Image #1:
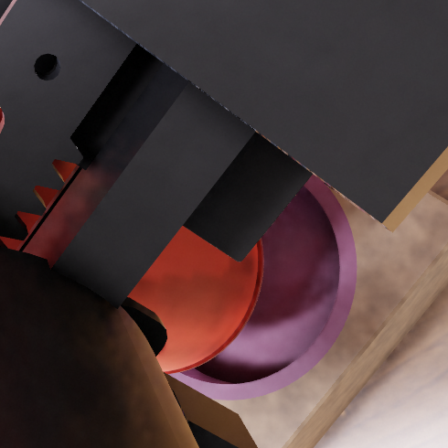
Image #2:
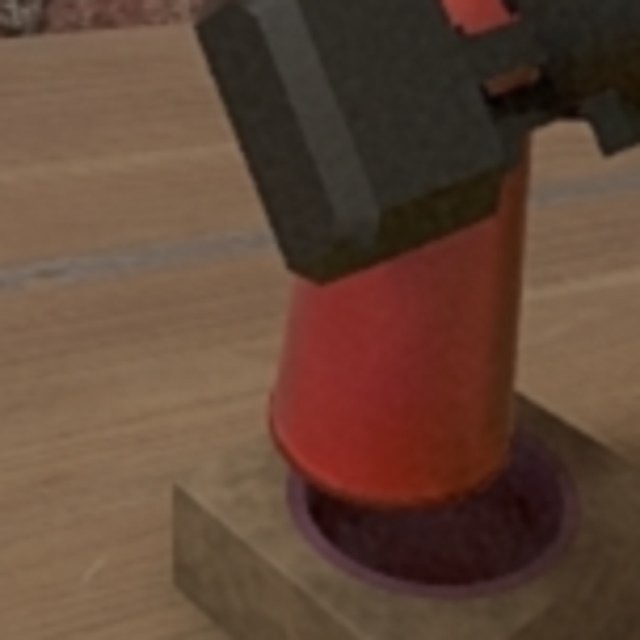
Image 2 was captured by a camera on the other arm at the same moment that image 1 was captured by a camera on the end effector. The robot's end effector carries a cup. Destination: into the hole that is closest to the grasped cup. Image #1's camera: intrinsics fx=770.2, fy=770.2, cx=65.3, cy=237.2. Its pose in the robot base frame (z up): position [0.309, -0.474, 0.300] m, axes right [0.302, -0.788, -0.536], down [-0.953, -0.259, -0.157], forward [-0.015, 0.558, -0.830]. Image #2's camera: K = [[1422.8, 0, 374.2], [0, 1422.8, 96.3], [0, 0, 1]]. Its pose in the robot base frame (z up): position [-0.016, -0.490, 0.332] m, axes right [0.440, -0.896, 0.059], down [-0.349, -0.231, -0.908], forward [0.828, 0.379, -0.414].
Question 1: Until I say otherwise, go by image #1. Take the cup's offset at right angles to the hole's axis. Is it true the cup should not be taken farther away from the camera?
Yes
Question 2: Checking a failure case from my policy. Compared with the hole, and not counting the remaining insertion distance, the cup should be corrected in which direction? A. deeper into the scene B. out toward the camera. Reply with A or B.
B
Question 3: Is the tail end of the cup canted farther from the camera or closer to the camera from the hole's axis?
closer
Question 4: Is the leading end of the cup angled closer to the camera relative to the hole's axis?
no
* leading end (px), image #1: (155,263)
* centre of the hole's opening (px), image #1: (223,269)
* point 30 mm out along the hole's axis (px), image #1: (189,258)
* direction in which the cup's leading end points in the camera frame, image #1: [0.50, 0.10, 0.86]
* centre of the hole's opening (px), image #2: (433,491)
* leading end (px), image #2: (390,421)
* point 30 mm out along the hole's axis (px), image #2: (441,411)
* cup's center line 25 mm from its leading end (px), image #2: (399,356)
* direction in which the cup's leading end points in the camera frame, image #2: [-0.09, 0.88, 0.47]
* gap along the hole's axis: 24.0 mm
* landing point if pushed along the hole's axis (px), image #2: (385,485)
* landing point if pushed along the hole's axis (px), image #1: (184,271)
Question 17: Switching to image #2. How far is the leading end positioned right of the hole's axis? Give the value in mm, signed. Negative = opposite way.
-14.8
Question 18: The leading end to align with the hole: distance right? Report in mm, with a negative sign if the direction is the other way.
14.8
